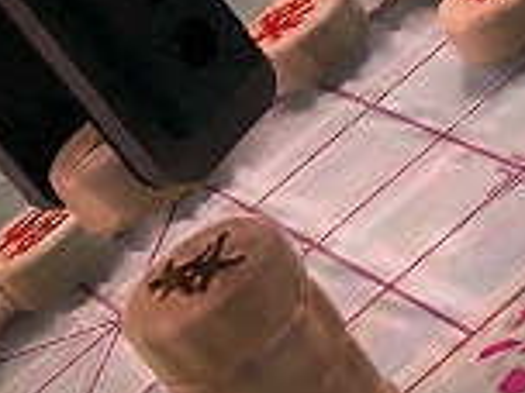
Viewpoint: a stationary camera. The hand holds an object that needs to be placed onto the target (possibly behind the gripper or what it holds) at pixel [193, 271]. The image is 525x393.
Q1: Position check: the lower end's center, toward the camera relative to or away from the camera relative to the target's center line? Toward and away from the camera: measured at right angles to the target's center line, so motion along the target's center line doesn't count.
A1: toward
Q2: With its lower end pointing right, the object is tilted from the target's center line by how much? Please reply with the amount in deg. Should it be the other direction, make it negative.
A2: 1.6
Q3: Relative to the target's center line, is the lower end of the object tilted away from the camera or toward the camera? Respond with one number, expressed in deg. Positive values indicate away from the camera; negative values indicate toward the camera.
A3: -5.2
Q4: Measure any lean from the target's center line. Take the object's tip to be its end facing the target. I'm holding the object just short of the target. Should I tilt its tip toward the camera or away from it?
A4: Away from the camera.
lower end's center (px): (167, 176)
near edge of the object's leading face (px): (183, 196)
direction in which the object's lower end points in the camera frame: [0.60, 0.75, 0.28]
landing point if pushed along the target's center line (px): (227, 254)
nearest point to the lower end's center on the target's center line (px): (133, 194)
